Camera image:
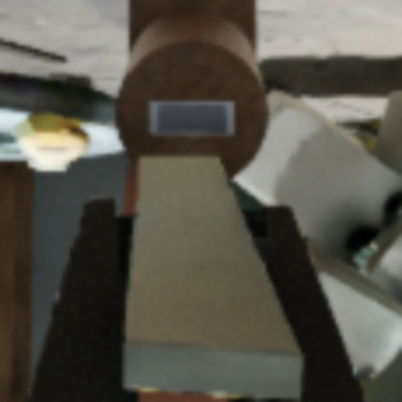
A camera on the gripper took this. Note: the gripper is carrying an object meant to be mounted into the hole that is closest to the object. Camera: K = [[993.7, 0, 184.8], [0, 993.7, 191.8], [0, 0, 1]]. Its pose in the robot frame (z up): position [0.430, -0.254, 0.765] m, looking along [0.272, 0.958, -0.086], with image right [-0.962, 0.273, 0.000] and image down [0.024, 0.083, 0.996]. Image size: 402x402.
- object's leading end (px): (178, 171)
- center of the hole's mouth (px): (191, 118)
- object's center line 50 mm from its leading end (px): (209, 360)
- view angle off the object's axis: 16 deg
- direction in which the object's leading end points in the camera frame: [-0.05, -0.29, 0.96]

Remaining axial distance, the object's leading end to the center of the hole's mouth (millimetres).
Hard to tell from nearly end-on: about 25 to 42 mm. A look from the side would settle it.
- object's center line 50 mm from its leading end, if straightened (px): (166, 387)
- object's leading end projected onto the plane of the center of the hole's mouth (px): (182, 97)

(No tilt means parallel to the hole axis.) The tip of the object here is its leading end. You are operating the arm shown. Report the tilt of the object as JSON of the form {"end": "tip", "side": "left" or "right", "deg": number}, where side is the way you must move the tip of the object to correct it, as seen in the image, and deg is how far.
{"end": "tip", "side": "right", "deg": 3}

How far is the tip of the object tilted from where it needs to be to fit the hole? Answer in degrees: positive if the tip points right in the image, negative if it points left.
-3°

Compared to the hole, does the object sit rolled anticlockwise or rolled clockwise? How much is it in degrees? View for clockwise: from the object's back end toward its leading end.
clockwise, 1 deg

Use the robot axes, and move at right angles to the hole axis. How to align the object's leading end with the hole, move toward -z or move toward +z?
+z

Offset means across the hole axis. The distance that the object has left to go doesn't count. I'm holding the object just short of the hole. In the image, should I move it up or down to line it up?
down

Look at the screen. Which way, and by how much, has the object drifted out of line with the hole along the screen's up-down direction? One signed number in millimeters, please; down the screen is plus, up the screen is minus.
-3.2 mm

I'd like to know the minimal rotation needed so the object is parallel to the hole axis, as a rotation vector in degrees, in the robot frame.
[-2, 2, 3]

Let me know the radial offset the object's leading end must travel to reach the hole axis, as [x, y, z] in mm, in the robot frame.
[-1.1, 1.6, 2.9]

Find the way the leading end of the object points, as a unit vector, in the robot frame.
[0.30, 0.88, -0.37]

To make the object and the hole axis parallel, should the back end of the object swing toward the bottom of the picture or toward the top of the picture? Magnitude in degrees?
down, 2 deg

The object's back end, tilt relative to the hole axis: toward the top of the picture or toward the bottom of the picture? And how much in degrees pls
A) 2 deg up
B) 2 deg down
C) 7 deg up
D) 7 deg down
A
